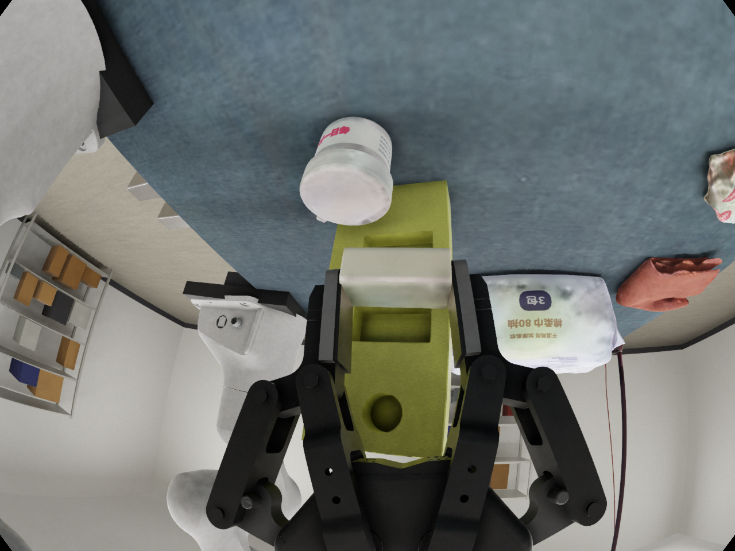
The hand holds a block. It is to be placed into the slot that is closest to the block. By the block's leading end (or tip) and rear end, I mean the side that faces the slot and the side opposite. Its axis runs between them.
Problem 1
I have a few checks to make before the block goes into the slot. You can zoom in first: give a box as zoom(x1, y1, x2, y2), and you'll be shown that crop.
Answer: zoom(330, 210, 560, 440)
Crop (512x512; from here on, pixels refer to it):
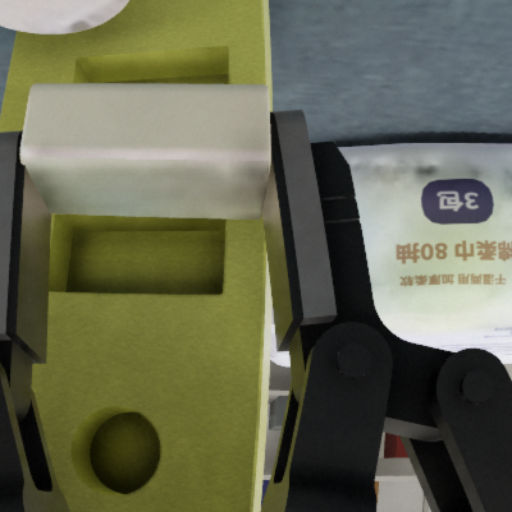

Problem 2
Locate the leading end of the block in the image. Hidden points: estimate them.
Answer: (155,182)

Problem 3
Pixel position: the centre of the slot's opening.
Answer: (134,252)

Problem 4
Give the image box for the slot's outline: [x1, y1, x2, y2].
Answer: [44, 210, 226, 294]

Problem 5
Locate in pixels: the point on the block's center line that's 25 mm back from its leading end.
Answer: (145,118)

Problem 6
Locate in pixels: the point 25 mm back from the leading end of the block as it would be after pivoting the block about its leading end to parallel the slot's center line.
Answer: (121,121)

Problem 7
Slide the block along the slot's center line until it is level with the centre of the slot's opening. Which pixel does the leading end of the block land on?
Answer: (193,252)

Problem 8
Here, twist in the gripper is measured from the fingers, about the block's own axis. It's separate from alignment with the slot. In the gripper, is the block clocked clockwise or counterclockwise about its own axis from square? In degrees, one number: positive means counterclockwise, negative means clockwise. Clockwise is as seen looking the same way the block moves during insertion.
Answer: -6

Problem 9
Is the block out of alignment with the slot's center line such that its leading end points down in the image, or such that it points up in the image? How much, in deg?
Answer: 0 degrees

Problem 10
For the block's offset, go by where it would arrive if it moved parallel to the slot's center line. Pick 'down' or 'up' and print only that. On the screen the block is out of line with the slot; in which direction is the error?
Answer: down

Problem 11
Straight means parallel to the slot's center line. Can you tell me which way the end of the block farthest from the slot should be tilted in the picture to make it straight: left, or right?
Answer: Left

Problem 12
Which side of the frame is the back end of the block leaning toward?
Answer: Right
